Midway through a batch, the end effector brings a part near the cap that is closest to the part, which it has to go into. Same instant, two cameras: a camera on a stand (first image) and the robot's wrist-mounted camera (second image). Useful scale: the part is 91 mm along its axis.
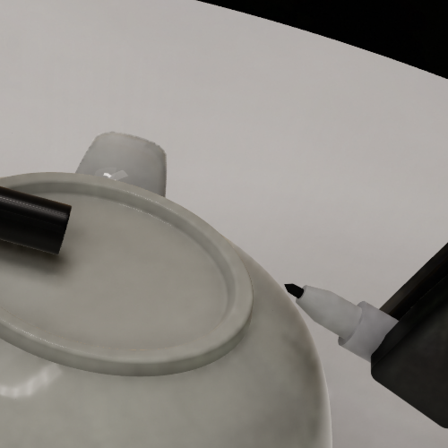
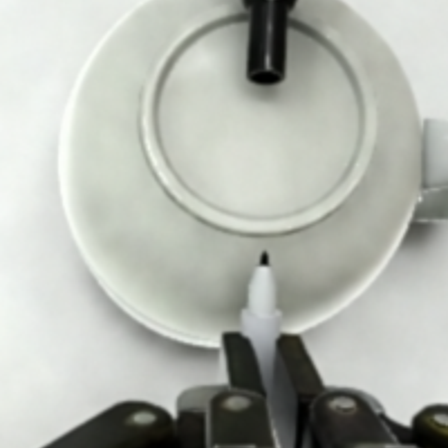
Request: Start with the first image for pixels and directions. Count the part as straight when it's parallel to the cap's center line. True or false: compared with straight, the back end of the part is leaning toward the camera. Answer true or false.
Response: false
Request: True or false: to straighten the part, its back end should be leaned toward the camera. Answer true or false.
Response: true
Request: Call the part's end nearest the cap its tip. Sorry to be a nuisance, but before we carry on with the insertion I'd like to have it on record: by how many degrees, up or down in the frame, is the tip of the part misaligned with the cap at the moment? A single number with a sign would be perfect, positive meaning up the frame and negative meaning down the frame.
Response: +14°
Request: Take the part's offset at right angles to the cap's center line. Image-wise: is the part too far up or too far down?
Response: Too far up
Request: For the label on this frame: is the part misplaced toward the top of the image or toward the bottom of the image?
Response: Top
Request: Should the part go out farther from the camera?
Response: No
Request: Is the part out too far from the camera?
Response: Yes
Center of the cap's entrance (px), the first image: (65, 230)
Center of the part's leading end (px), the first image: (284, 284)
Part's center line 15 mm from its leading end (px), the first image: (347, 320)
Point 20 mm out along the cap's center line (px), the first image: (163, 257)
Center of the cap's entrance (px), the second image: (265, 77)
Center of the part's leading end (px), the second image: (264, 249)
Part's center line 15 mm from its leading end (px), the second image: (261, 308)
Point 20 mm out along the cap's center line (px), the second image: (261, 154)
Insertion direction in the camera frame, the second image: [0.06, -0.99, 0.09]
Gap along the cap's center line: 44 mm
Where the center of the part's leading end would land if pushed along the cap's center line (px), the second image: (273, 78)
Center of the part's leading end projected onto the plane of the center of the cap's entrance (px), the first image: (67, 225)
